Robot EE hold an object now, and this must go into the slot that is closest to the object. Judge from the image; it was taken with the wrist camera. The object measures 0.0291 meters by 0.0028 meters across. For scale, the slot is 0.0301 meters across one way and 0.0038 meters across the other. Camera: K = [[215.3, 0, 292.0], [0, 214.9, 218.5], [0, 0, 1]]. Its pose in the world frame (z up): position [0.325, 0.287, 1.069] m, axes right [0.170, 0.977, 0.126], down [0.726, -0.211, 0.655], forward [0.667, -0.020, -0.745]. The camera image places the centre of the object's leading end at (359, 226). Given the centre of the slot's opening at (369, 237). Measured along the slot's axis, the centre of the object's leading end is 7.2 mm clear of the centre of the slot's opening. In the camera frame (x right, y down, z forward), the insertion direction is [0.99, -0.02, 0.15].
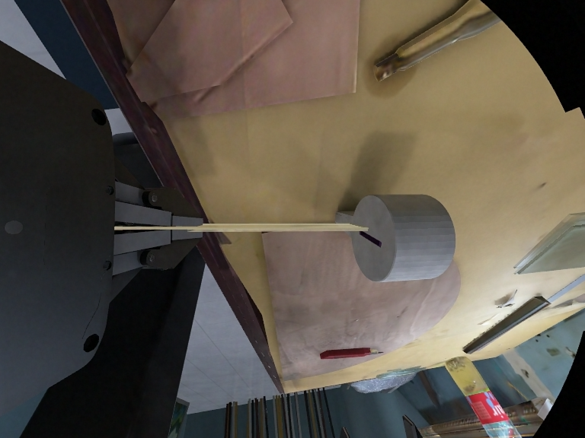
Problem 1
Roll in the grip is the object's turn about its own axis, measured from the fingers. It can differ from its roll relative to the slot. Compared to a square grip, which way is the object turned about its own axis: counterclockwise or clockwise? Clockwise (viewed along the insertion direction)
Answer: Clockwise
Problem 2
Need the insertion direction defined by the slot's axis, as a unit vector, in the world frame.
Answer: [0.25, 0.97, 0.00]
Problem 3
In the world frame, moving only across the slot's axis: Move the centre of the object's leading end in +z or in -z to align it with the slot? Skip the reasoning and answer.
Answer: +z
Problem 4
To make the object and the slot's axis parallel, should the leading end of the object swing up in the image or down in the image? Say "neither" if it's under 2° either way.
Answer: neither
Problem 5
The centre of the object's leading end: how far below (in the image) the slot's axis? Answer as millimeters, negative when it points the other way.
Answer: -8.8
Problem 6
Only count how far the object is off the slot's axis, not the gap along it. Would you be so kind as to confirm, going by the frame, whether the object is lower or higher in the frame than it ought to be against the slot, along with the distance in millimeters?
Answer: Higher, 8.8 mm
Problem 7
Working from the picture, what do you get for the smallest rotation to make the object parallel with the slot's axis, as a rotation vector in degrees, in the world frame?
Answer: [0, 0, 2]
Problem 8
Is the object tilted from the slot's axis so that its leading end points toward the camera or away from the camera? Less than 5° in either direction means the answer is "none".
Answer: none
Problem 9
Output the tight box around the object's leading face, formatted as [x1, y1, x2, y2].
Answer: [352, 223, 369, 230]
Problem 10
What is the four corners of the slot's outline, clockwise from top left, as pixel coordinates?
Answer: (360, 230), (379, 241), (379, 246), (360, 234)
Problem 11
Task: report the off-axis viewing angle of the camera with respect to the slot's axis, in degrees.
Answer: 62°
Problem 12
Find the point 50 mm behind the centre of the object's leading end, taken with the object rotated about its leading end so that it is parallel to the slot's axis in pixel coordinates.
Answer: (297, 228)
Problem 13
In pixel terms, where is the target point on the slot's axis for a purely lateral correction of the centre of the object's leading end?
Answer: (360, 238)
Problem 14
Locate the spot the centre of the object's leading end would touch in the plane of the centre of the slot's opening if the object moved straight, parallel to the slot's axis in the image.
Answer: (368, 226)
